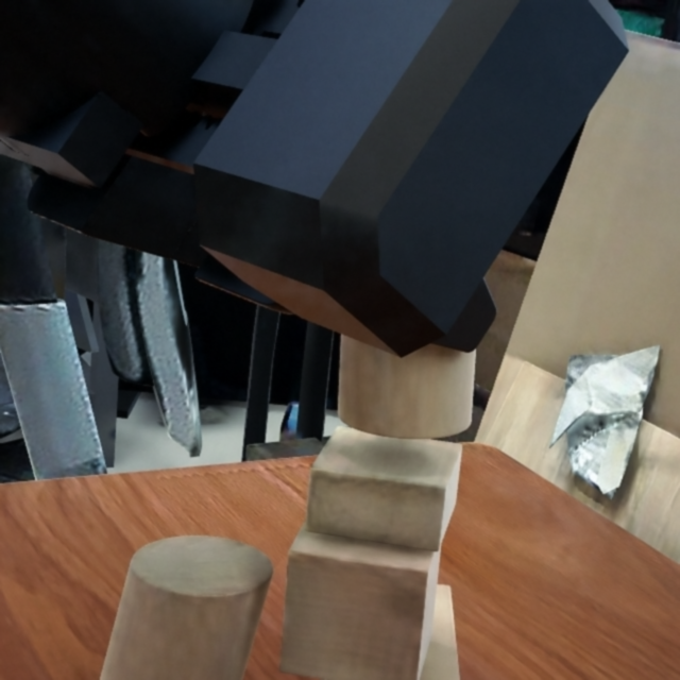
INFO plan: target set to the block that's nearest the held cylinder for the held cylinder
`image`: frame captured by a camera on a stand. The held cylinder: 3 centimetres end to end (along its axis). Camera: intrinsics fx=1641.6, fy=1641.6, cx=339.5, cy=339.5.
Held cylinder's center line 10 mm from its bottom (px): (407, 374)
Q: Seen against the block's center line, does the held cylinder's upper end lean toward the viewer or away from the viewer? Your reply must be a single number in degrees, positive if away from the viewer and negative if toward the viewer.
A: 1
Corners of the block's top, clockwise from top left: (336, 424), (463, 443), (446, 487), (309, 466)
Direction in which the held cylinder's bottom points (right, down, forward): [-0.05, 0.97, 0.25]
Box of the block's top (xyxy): [309, 424, 463, 487]
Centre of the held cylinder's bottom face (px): (404, 419)
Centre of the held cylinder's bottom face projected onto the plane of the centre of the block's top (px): (400, 454)
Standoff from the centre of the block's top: 8 mm
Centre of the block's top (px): (388, 454)
